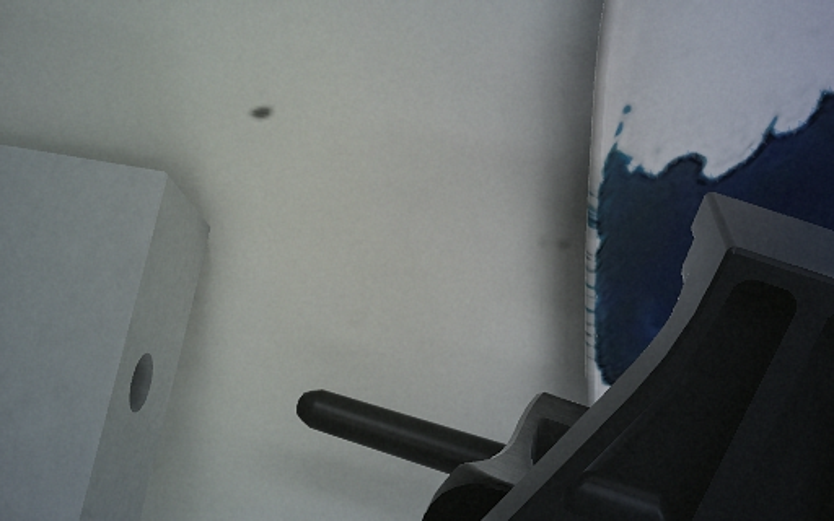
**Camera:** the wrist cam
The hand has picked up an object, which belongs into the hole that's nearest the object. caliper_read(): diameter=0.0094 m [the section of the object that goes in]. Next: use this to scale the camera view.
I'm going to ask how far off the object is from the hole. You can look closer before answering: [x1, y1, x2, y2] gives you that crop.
[60, 130, 450, 520]
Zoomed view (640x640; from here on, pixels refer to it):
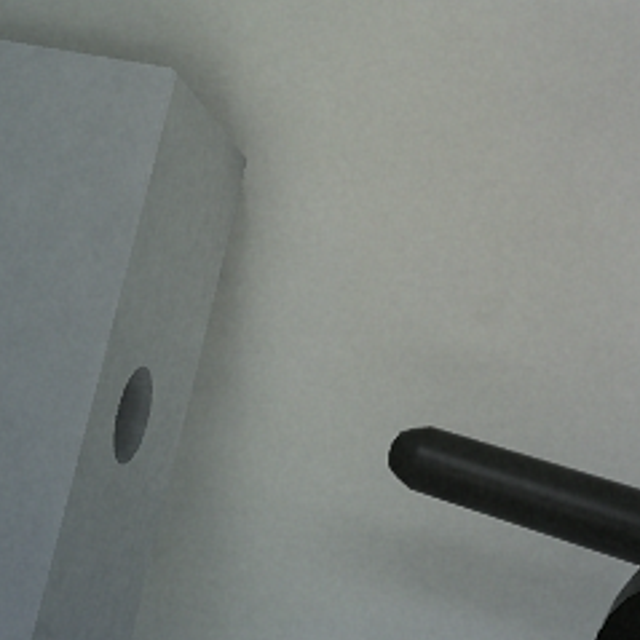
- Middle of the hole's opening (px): [133, 415]
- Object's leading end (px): [390, 448]
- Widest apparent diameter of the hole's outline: 101 px
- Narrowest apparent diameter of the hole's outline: 32 px
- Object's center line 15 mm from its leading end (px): [504, 484]
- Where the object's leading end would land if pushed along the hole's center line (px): [135, 402]

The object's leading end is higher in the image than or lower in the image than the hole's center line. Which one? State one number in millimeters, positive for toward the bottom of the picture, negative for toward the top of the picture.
-1.6

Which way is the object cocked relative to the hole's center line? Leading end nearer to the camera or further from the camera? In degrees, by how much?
Nearer, 5 degrees

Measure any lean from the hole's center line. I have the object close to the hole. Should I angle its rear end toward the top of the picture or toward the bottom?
Top

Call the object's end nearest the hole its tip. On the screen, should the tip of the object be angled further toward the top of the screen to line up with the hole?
No
